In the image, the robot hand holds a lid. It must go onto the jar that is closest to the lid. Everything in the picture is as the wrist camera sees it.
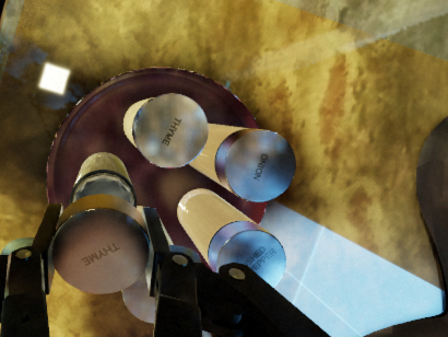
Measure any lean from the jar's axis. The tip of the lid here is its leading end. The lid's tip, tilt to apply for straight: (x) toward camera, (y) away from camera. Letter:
y
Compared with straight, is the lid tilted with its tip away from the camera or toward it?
It's tilted with its tip toward the camera.
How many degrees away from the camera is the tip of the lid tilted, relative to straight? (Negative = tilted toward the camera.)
-9°
